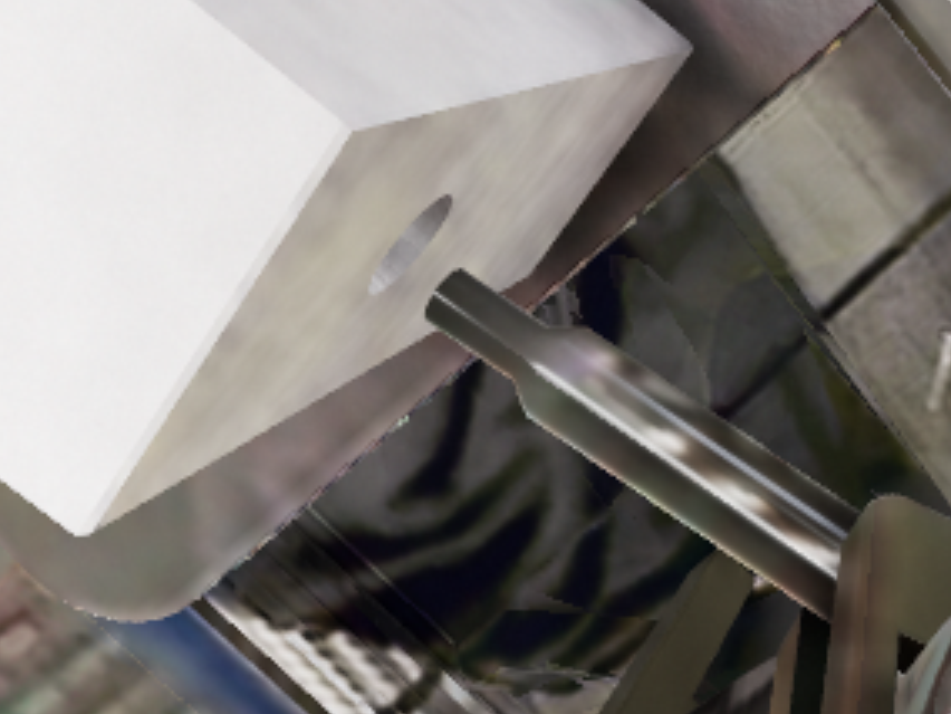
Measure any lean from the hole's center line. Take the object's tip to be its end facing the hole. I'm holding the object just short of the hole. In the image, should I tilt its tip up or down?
Up
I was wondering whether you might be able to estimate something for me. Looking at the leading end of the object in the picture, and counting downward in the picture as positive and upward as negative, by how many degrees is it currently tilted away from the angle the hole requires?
+4°
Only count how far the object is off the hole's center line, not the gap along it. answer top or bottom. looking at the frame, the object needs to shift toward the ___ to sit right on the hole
top
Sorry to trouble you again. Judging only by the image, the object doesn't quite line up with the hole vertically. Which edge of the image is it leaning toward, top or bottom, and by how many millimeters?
Bottom, 1.8 mm
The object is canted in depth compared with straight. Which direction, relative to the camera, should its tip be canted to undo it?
Toward the camera
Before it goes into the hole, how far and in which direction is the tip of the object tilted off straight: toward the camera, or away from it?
10° away from the camera
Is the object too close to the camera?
No.
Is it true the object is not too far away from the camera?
No
